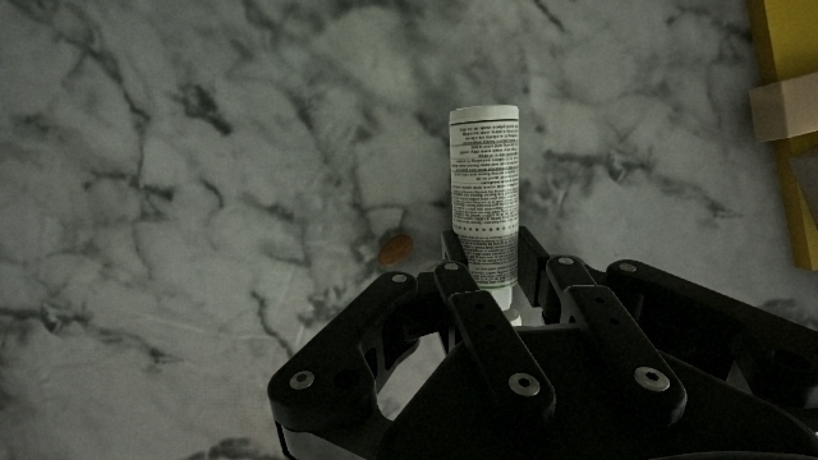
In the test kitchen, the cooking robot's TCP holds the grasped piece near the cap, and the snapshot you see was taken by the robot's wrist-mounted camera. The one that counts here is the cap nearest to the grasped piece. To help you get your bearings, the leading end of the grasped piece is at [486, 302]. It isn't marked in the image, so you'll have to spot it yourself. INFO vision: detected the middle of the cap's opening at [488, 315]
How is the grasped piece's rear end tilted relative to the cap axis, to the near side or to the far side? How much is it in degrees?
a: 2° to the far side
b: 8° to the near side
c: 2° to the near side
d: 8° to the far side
b
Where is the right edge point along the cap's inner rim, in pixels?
[516, 313]
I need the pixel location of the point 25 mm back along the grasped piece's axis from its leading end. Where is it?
[485, 252]
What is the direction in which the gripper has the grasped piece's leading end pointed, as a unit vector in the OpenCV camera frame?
[0.06, 0.97, 0.22]
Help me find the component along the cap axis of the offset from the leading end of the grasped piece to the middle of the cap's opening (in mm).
6.3 mm
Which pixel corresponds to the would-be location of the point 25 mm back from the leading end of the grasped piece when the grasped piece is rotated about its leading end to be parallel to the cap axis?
[480, 250]
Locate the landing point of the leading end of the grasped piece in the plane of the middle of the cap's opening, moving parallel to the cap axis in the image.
[488, 315]
